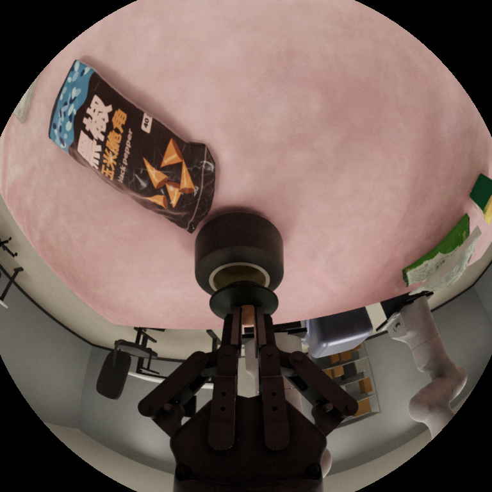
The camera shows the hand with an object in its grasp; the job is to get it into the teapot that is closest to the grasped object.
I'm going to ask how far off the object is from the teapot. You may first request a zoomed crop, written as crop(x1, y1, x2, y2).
crop(180, 230, 290, 340)
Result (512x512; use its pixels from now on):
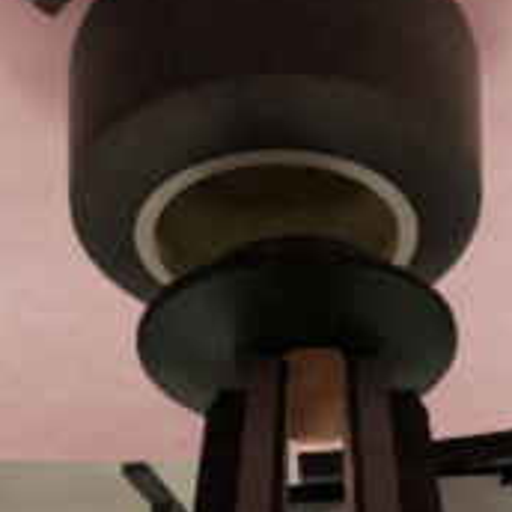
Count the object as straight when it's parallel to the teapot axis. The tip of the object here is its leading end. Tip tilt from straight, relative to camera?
5° away from the camera.
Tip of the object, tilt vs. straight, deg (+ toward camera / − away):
-5°
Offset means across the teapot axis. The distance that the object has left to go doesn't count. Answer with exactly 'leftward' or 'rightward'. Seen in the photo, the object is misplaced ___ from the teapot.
rightward
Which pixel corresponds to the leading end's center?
(296, 303)
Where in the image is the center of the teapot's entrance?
(276, 245)
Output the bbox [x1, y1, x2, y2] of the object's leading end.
[189, 233, 403, 360]
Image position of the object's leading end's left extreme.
(189, 303)
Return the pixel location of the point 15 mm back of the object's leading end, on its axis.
(297, 367)
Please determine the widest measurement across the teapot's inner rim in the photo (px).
246
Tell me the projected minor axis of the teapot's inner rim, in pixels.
144
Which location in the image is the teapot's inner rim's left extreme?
(152, 246)
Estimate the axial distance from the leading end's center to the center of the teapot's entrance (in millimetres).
13.6
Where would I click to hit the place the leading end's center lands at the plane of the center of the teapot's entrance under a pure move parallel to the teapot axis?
(294, 247)
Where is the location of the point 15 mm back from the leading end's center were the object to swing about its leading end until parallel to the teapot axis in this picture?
(298, 370)
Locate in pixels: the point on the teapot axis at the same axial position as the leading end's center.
(277, 301)
